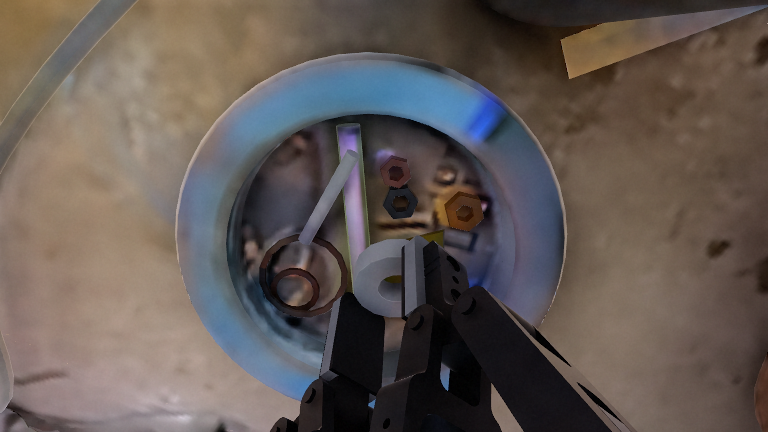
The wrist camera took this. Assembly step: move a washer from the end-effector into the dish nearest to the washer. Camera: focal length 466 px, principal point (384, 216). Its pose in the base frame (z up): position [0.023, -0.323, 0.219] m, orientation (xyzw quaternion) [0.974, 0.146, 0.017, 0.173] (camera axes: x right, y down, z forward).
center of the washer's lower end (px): (396, 271)
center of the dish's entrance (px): (372, 260)
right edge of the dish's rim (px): (518, 266)
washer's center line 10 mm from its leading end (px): (396, 289)
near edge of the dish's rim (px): (376, 112)
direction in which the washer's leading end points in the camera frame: [-0.01, -0.60, 0.80]
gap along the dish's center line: 9.6 mm
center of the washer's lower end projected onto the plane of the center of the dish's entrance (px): (395, 260)
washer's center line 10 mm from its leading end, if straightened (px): (396, 282)
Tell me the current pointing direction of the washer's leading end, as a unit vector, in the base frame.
[-0.11, 0.27, -0.96]
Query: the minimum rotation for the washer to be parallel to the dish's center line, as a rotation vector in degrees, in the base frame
[-16, -6, 0]
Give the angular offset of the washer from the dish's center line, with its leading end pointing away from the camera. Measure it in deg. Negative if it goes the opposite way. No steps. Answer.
-17
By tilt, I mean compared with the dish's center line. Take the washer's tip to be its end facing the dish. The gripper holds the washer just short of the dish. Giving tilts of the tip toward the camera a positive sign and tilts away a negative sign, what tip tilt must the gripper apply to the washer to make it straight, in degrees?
-17°
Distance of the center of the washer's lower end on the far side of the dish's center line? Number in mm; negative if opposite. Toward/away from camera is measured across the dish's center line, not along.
-0.5
